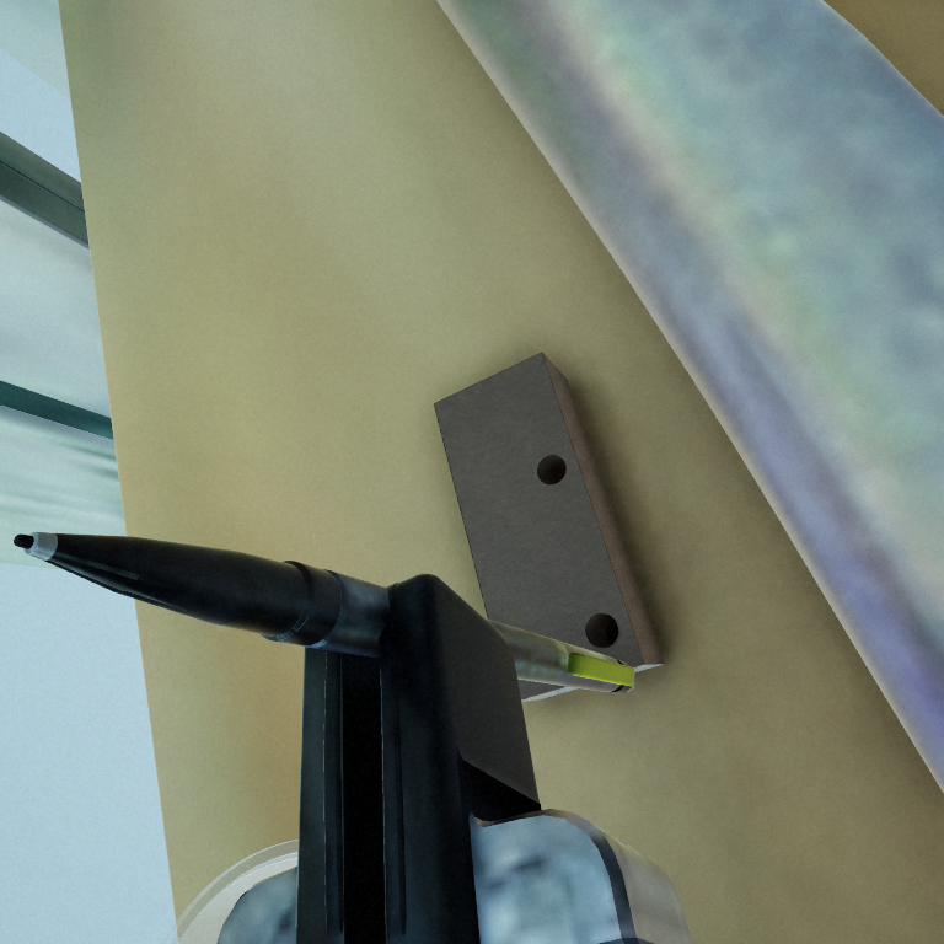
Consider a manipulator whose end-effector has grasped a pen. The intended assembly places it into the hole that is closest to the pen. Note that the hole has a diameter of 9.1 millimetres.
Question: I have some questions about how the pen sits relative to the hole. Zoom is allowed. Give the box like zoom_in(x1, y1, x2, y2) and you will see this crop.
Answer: zoom_in(500, 580, 700, 780)
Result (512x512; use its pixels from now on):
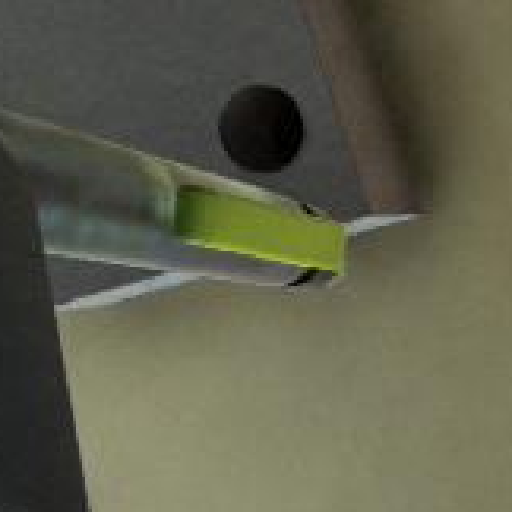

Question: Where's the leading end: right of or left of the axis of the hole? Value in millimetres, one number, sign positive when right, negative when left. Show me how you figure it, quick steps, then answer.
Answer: Leading end at [320, 251], hole at [261, 128]
Gap along the axis ≈ 8.5 mm
Pushed straight in, it lands at [342, 249]
Its miss has a component of 74.4 px right
Scale that way ≈ 9.74 px/mm
Offset = 74.4 / 9.74 = 7.6 mm
Final answer: 7.6

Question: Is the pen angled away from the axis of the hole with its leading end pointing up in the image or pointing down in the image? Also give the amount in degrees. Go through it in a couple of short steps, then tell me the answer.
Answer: Leading end at [320, 251]
50 mm back along its center line: [135, 208]
If it were straight, that would be at [143, 267]
The difference has a component of 58.7 px up in the image
At about 14.54 px/mm, that's 58.7 / 14.54 = 4.0 mm
Its tail end leans asin(4.0 / 50) = 5° that way, so its leading end points down in the image
Final answer: down, 5 deg

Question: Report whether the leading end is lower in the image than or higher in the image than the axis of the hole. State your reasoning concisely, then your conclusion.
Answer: Leading end at [320, 251], hole at [261, 128]
Gap along the axis ≈ 8.5 mm
Pushed straight in, it lands at [342, 249]
Its miss has a component of 121.1 px down in the image
Scale that way ≈ 10.17 px/mm
Offset = 121.1 / 10.17 = 11.9 mm
Final answer: lower

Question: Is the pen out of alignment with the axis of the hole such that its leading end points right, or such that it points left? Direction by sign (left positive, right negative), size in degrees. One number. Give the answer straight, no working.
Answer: -1
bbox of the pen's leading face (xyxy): [287, 216, 354, 286]
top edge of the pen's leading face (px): [319, 216]
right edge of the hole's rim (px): [304, 127]
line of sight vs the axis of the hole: 16 deg
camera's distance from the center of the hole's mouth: 19.0 cm
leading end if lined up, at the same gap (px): [237, 125]
